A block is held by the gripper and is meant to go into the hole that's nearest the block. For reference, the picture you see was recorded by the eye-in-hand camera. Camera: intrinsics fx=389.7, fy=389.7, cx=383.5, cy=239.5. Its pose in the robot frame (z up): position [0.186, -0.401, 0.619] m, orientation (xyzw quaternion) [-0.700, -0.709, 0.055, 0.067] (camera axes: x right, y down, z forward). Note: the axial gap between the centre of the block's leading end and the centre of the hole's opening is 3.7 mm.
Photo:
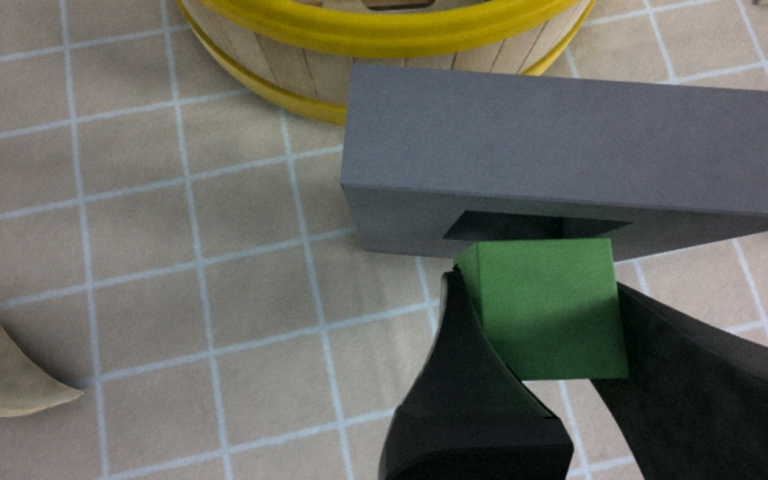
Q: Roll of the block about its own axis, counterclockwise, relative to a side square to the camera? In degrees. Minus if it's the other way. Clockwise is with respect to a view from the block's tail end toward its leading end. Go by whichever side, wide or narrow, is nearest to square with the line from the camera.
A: -19
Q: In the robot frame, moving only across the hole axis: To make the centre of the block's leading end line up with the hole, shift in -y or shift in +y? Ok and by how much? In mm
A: 2.3 mm -y
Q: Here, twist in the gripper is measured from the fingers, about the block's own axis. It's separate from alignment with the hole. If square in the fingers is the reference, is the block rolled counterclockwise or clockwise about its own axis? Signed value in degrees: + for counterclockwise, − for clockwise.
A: 1
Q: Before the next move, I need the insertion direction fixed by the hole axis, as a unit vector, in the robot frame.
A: [-1.00, 0.06, 0.00]
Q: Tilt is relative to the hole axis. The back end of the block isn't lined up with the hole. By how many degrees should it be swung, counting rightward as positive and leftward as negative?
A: -6°
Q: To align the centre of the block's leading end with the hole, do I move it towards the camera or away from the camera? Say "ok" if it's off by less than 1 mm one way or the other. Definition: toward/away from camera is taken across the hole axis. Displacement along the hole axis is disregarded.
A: Towards
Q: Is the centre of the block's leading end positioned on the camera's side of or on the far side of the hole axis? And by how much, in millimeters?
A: 7.1 mm to the far side
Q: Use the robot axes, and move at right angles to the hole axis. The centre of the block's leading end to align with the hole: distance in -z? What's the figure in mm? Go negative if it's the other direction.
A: -6.7
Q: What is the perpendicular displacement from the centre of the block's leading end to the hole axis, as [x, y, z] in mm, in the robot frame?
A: [-0.1, -2.3, 6.7]
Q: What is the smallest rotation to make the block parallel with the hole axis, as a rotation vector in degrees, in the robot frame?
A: [0, 1, -6]
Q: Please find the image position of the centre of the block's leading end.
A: [520, 249]
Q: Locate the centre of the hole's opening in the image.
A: [521, 231]
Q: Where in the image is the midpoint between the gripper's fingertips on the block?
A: [512, 294]
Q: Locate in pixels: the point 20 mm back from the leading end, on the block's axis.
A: [526, 318]
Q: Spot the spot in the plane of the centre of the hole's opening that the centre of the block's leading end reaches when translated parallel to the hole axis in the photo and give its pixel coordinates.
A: [520, 236]
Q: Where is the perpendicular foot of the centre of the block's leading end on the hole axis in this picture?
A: [521, 245]
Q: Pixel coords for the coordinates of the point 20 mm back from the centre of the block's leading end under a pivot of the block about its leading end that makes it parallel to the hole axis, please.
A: [519, 318]
